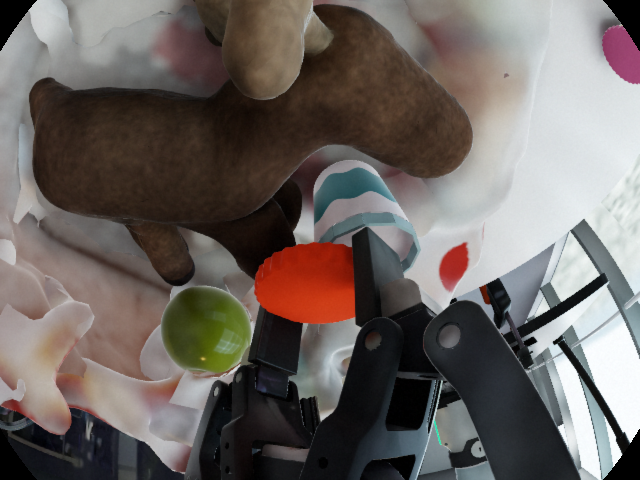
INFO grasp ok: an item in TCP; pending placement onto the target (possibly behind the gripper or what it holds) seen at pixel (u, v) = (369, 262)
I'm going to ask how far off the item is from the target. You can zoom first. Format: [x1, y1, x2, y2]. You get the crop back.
[180, 90, 480, 390]
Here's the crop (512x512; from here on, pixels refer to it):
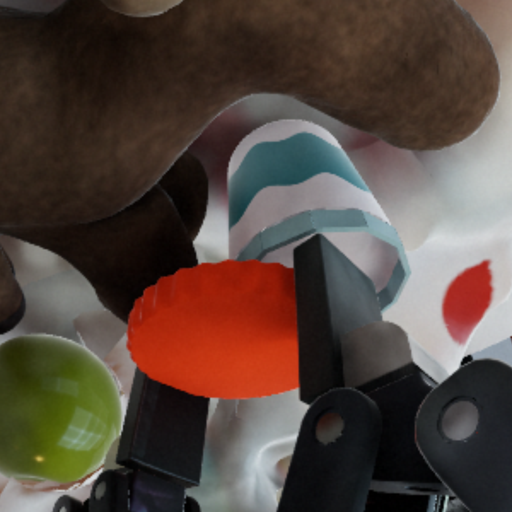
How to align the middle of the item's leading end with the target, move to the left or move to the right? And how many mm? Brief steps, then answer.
Leading end at (237, 328), target at (322, 294)
Gap along the axis ≈ 4.4 mm
Pushed straight on, it lands at (235, 314)
Its miss has a component of 89.6 px to the left
Scale that way ≈ 4.08 px/mm
Offset = 89.6 / 4.08 = 22.0 mm
Answer: 22.0 mm right
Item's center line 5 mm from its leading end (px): (237, 346)
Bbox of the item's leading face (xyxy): [130, 257, 344, 375]
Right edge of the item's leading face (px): (344, 314)
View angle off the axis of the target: 54 degrees
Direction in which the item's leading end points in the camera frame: [-0.03, -0.74, 0.67]
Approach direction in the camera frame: [-0.10, -0.73, 0.68]
